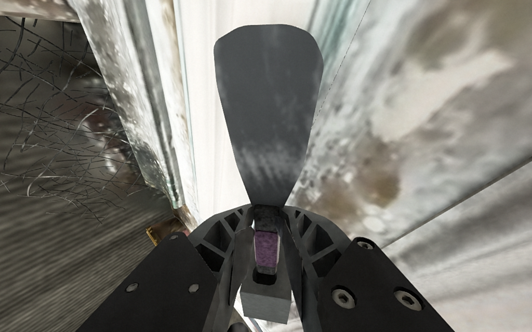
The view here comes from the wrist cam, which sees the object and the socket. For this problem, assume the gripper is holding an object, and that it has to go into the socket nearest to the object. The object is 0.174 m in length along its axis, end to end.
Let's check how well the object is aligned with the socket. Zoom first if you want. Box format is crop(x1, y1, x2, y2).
crop(220, 200, 330, 310)
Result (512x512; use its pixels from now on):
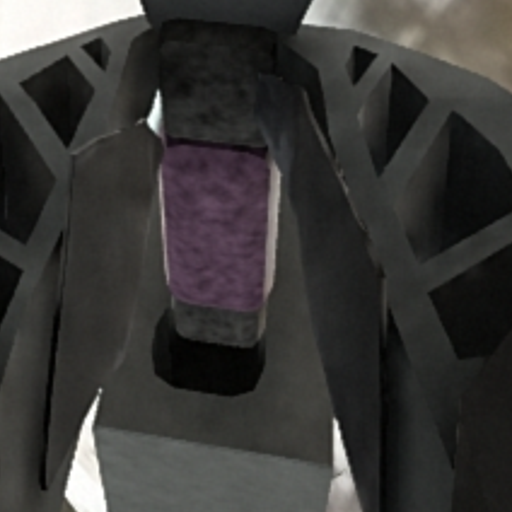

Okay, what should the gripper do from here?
Move the object 2.2 mm to the left and 4.4 mm toward the viewer. Then slide it straight in.

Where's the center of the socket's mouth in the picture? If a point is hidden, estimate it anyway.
[208, 346]

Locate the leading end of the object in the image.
[220, 320]

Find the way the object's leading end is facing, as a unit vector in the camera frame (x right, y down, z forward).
[0.00, 0.85, 0.53]

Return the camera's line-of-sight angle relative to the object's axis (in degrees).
26 degrees

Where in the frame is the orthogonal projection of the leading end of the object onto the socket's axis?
[208, 343]

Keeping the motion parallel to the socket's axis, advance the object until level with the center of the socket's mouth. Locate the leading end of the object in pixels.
[220, 322]
